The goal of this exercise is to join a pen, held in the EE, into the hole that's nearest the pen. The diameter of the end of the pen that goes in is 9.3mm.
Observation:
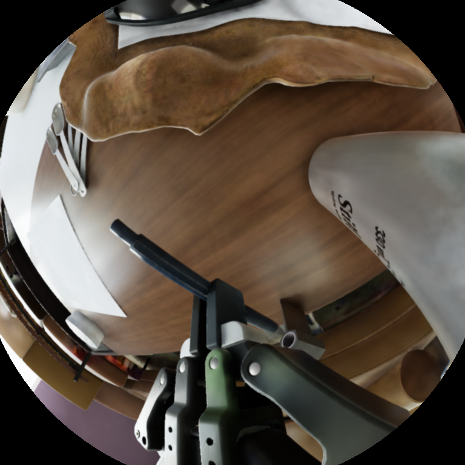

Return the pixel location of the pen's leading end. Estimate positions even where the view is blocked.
(284, 332)

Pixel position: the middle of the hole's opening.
(288, 340)

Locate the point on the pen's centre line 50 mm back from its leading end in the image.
(244, 313)

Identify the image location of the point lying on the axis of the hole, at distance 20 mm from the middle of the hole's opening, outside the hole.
(270, 333)

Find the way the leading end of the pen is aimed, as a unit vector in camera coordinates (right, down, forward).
[0.69, 0.61, 0.40]

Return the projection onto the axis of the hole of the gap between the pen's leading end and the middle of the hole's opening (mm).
6.0 mm

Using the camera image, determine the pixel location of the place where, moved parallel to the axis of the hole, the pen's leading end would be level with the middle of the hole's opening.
(289, 334)

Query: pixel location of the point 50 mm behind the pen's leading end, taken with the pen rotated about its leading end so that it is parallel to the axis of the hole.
(234, 309)

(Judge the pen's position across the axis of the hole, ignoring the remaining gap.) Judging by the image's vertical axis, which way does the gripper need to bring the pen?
Down

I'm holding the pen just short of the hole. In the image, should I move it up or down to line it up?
down

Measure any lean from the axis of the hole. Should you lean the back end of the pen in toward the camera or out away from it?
away

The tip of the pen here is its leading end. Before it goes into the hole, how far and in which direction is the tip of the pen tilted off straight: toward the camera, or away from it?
17° away from the camera
